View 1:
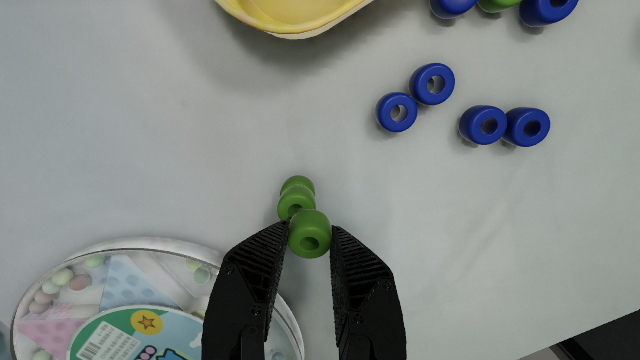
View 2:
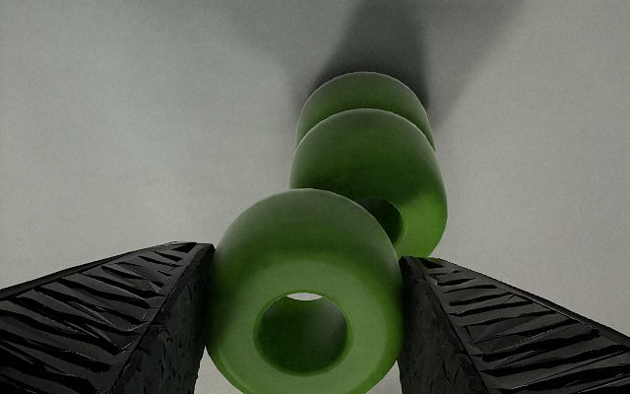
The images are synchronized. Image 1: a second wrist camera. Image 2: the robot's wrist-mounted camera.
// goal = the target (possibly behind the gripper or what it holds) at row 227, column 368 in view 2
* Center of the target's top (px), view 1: (296, 212)
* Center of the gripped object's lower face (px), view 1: (310, 223)
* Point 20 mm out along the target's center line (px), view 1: (293, 225)
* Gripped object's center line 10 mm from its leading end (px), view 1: (309, 234)
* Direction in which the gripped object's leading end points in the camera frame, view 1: [0.01, -0.52, 0.85]
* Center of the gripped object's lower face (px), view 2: (305, 265)
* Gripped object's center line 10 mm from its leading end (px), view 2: (304, 298)
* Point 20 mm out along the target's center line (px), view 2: (377, 309)
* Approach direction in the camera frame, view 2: [0.00, -0.57, 0.82]
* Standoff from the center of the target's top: 12.4 mm
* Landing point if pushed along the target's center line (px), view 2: (306, 217)
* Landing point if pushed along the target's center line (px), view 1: (310, 215)

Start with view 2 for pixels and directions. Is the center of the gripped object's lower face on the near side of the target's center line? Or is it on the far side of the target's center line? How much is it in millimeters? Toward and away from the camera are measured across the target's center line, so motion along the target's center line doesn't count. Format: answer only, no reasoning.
2.7 mm to the near side

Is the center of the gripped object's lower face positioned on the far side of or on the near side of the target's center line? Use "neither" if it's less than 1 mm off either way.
Near side

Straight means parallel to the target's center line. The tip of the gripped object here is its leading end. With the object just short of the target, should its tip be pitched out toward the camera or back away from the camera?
Out toward the camera

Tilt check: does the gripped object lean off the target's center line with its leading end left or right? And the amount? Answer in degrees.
0°

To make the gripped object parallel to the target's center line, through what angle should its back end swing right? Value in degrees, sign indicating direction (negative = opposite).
0
